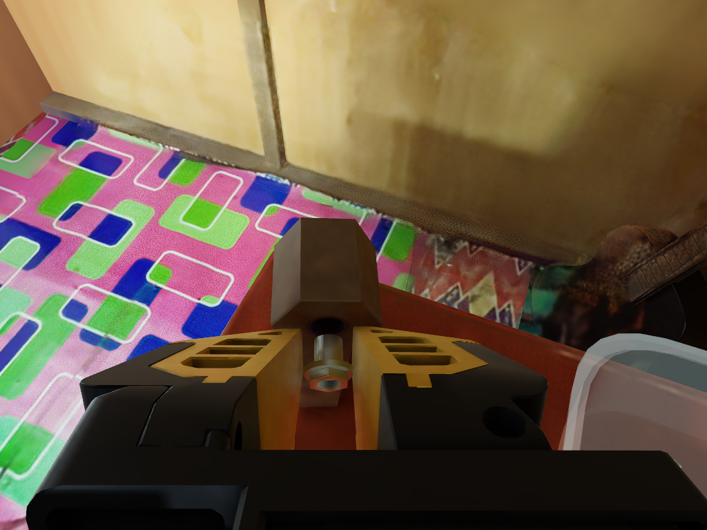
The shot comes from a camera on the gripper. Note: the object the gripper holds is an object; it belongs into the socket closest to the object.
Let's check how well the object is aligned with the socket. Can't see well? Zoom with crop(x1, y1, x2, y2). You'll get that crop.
crop(250, 310, 360, 420)
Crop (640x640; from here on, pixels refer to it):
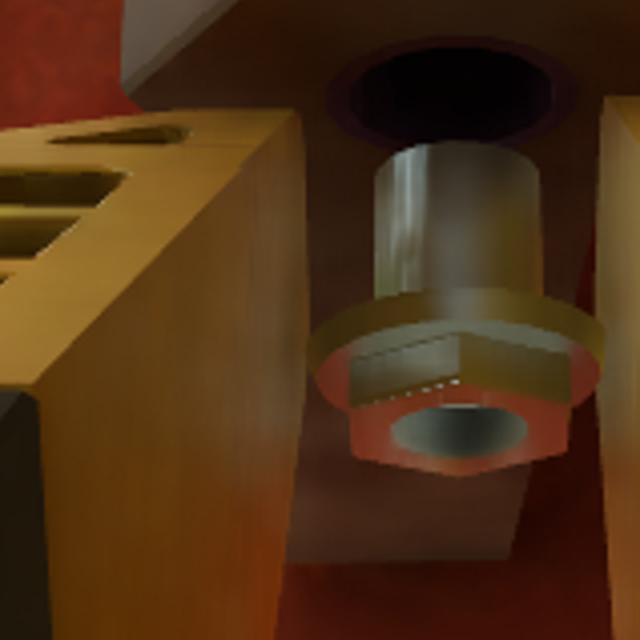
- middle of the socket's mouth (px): [452, 97]
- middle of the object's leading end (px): [457, 179]
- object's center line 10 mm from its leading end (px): [459, 372]
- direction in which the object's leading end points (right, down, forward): [-0.04, -0.82, 0.57]
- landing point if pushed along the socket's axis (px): [455, 123]

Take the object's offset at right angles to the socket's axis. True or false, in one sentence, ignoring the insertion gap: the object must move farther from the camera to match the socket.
False, it must not move farther from the camera.

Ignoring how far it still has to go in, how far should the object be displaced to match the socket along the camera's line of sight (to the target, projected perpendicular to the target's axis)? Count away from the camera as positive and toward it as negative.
-2.7 mm
